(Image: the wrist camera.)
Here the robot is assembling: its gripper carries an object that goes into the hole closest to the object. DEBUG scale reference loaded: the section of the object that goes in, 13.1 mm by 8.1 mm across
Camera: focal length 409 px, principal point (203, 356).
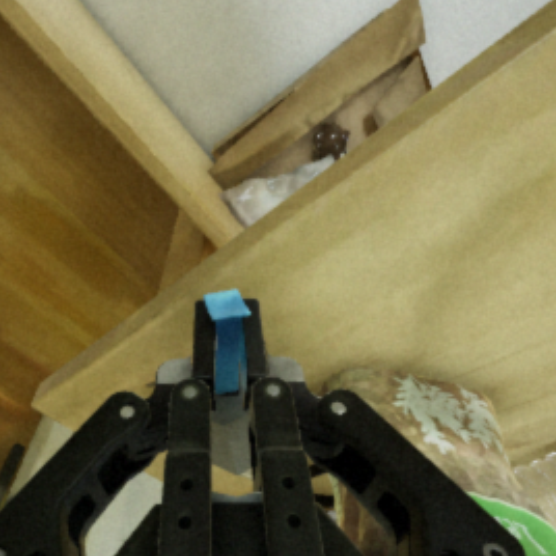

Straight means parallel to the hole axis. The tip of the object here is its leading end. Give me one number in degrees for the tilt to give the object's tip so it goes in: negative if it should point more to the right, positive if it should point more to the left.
-8°

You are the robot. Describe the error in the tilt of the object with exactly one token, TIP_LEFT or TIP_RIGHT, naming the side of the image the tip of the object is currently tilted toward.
TIP_LEFT

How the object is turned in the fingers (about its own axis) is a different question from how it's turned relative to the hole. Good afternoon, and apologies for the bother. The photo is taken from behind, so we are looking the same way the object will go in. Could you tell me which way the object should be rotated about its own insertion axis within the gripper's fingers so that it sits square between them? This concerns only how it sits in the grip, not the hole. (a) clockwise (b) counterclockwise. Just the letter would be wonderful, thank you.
a

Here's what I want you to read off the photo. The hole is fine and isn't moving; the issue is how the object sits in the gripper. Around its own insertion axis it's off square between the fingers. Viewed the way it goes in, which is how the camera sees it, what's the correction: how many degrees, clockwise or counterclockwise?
12 degrees clockwise

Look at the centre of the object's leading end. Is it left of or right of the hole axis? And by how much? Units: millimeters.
0.8 mm left

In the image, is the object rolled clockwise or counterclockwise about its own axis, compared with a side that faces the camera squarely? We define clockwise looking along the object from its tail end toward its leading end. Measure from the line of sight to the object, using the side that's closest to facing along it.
Counterclockwise

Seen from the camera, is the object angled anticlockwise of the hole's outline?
Yes

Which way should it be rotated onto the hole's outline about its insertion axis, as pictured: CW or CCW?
CW

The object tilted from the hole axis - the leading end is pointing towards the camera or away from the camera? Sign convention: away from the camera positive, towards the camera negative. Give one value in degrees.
11

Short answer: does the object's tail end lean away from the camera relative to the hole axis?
No
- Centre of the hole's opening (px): (225, 389)
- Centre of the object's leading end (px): (222, 386)
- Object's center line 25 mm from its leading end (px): (222, 353)
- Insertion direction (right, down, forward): [0.20, 0.72, 0.67]
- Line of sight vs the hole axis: 43°
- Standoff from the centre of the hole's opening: 3.2 mm
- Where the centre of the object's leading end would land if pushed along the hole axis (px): (223, 391)
